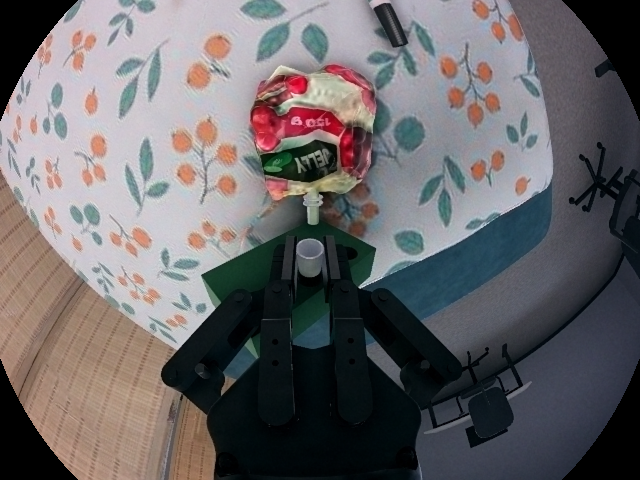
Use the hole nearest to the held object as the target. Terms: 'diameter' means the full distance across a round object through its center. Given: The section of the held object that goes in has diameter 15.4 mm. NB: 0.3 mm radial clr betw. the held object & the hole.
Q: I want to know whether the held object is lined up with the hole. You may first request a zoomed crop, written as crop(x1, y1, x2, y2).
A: crop(260, 200, 360, 300)
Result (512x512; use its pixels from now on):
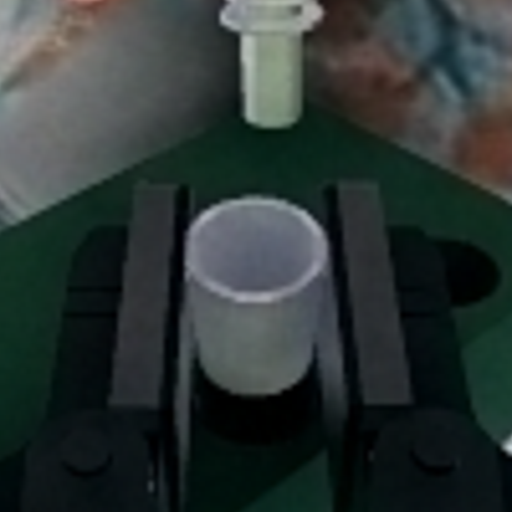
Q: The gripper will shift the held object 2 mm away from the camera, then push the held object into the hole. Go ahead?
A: No. Swing the held object's back end 10° away from the camera, pivoting on its leading end. Then make that move, and push it straight in.
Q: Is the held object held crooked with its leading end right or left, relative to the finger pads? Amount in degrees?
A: Right, 1°
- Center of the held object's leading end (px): (255, 355)
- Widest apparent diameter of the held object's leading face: 115 px
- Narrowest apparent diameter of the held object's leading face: 89 px
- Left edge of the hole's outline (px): (195, 398)
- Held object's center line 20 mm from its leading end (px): (255, 246)
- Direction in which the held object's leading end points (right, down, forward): [-0.03, 0.71, 0.70]
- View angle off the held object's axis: 38°
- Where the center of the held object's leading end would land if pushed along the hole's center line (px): (255, 409)
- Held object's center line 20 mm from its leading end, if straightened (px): (256, 227)
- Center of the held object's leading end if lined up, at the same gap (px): (256, 345)
